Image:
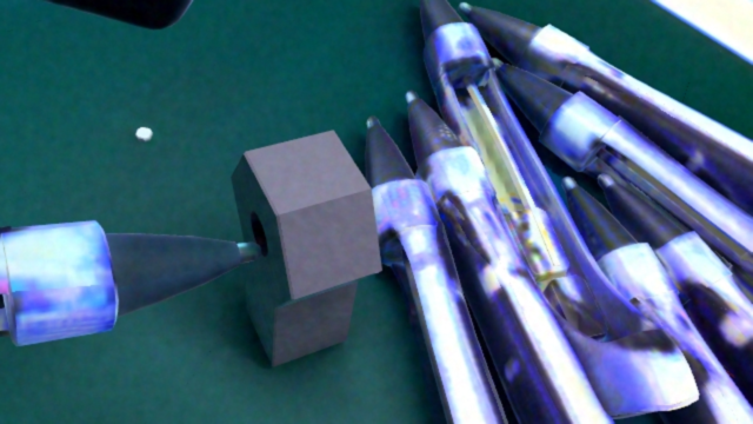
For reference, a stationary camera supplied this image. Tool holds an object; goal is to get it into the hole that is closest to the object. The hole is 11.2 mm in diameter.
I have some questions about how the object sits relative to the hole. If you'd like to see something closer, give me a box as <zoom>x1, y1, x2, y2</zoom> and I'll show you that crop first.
<zoom>80, 130, 290, 340</zoom>
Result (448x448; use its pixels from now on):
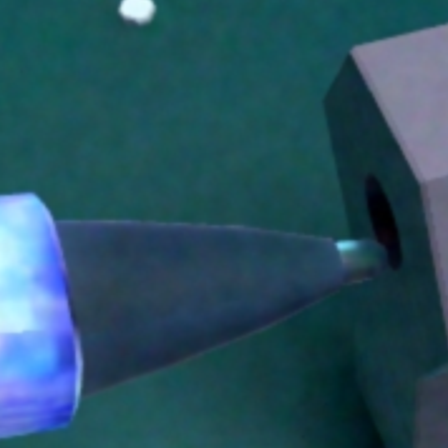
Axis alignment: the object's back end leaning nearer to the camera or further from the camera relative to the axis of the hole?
Nearer
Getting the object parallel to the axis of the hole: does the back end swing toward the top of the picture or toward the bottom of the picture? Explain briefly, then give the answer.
Leading end at (383, 256)
30 mm back along its center line: (91, 312)
If it were straight, that would be at (92, 342)
The difference has a component of 29.3 px toward the top of the picture
At about 10.31 px/mm, that's 29.3 / 10.31 = 2.8 mm
Its back end leans asin(2.8 / 30) = 5° that way, so its leading end points toward the bottom of the picture
Final answer: Down
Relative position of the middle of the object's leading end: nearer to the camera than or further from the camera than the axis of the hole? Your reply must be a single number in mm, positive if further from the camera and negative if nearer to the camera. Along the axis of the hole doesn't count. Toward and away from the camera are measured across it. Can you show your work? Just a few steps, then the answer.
Leading end at (383, 256), hole at (383, 222)
Gap along the axis ≈ 2.6 mm
Pushed straight in, it lands at (406, 249)
Its miss has a component of 14.9 px nearer to the camera
Scale that way ≈ 2.17 px/mm
Offset = 14.9 / 2.17 = 6.9 mm
Final answer: -6.9
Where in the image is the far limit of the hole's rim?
(372, 226)
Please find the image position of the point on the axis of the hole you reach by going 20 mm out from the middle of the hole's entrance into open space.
(202, 274)
